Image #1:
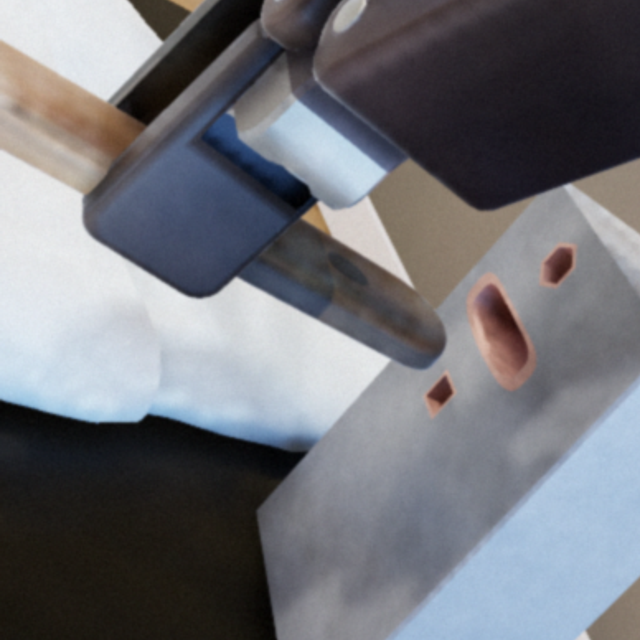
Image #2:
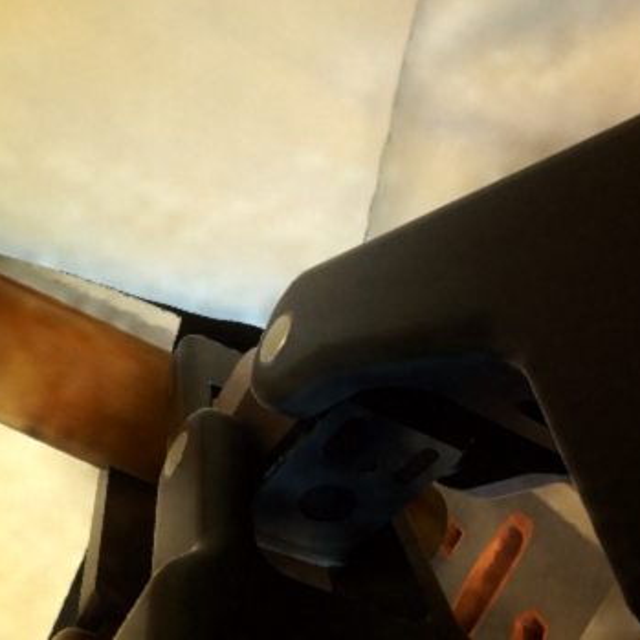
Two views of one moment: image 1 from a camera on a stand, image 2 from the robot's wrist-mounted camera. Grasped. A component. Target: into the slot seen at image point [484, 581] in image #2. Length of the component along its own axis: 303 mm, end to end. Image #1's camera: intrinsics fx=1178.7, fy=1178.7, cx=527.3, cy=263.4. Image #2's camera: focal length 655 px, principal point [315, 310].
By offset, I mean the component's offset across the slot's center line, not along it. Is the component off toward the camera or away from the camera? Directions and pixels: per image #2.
away from the camera

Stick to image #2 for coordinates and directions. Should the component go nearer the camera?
Yes

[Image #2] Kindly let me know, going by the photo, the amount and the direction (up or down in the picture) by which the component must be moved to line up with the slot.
Down, 2.1 mm
